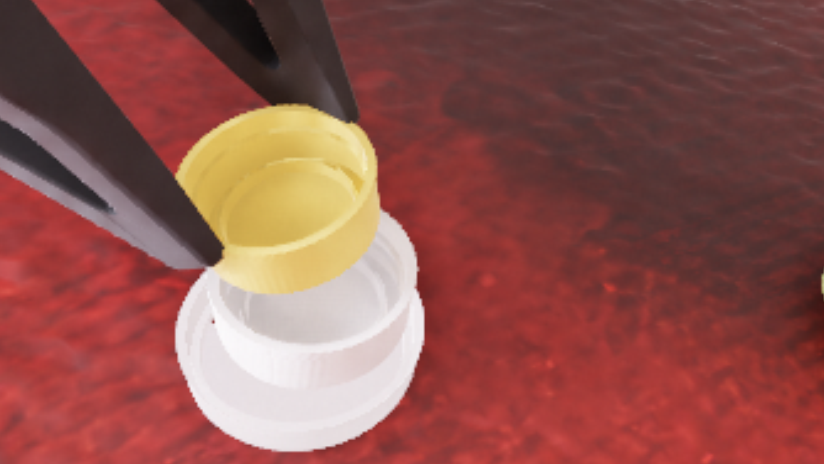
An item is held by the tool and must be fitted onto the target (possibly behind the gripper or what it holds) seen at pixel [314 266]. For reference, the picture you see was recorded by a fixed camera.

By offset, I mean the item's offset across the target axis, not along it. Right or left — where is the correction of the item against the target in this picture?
Right
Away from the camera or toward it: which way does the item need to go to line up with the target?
toward
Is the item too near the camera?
No
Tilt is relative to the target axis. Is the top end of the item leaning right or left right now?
Left
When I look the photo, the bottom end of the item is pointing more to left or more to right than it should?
right
